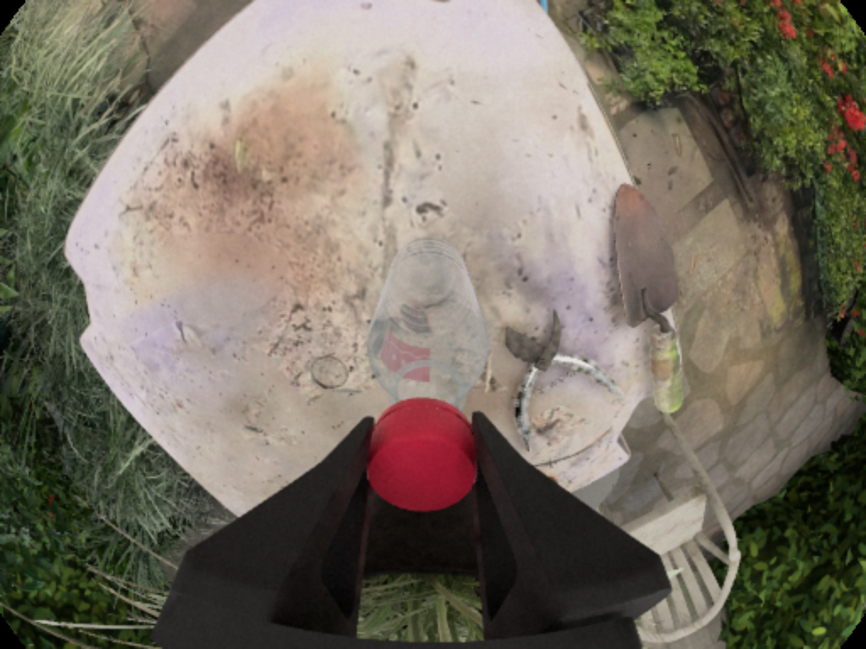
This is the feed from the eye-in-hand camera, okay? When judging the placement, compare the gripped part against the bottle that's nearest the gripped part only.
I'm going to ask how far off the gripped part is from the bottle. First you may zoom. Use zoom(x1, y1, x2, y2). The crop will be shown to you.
zoom(290, 300, 530, 540)
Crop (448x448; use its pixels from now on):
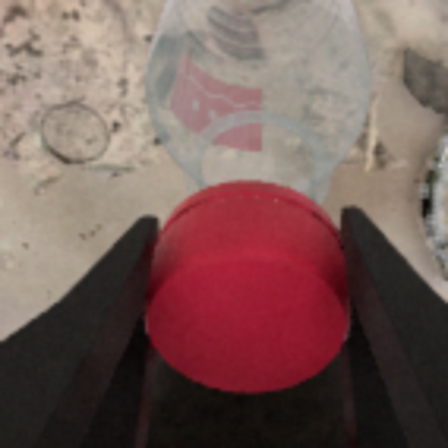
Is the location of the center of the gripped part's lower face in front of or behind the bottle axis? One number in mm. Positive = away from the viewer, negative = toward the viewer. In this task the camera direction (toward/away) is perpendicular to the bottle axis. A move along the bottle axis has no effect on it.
-9.3
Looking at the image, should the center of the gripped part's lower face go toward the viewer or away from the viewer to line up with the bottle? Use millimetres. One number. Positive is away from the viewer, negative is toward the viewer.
9.3
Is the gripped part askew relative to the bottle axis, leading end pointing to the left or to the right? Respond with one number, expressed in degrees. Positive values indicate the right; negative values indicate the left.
1
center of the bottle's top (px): [257, 222]
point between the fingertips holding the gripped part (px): [249, 238]
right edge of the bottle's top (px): [319, 222]
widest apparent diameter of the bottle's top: 123 px
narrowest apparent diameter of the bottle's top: 92 px
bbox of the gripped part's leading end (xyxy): [156, 180, 343, 324]
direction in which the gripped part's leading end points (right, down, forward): [0.00, -0.35, 0.94]
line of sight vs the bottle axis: 41°
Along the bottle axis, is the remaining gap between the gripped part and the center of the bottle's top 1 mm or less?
no
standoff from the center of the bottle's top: 20.4 mm
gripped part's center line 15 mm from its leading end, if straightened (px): [248, 324]
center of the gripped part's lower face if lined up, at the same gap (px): [257, 295]
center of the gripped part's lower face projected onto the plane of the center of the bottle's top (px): [250, 186]
